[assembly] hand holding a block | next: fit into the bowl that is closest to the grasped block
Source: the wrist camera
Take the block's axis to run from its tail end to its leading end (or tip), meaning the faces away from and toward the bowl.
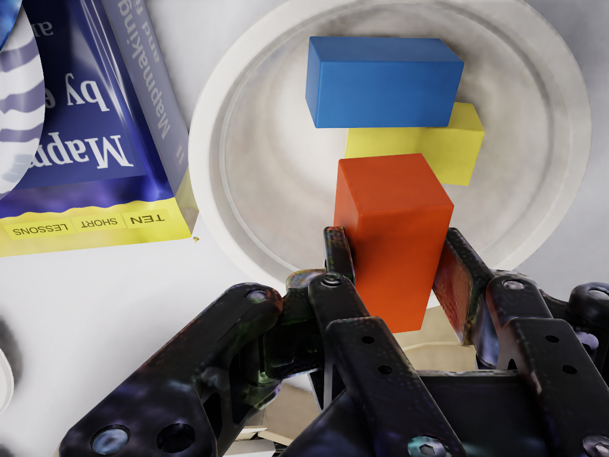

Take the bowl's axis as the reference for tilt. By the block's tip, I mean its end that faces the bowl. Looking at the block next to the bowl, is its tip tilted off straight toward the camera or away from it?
Its tip is tilted off toward the camera.
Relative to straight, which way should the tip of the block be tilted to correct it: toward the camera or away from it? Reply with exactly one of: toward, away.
away
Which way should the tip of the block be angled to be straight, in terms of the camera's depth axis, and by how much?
Away from the camera, 5.6°
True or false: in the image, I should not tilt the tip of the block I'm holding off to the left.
True
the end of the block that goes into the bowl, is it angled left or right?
left
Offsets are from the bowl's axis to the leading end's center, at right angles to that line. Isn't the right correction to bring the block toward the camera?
Yes
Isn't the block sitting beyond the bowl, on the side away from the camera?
Yes
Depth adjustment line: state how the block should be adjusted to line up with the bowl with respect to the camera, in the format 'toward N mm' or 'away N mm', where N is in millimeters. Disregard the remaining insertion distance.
toward 1.5 mm
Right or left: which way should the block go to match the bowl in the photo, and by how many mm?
Right, 7.6 mm
